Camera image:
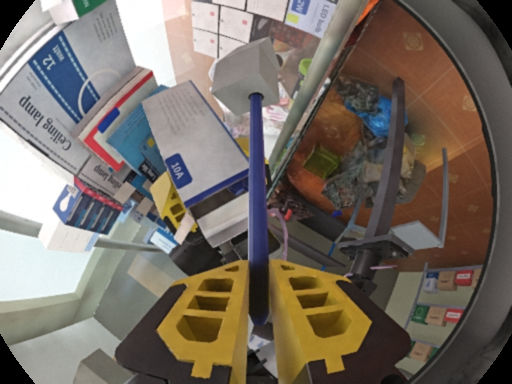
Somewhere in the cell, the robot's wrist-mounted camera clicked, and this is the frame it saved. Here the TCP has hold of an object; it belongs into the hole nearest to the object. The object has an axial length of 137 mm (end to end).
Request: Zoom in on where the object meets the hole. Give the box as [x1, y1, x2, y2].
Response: [190, 60, 290, 160]
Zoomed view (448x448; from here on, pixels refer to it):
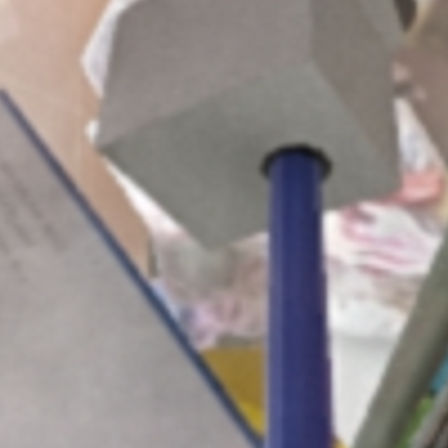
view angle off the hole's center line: 48 degrees
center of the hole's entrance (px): (296, 167)
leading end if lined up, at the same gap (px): (296, 171)
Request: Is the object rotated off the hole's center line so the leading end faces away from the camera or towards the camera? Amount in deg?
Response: away, 6 degrees
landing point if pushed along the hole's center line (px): (295, 166)
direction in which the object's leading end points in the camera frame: [-0.01, -0.94, 0.35]
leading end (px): (295, 170)
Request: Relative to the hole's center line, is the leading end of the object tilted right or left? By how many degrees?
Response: left, 1 degree
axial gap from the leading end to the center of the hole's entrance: 0.8 mm
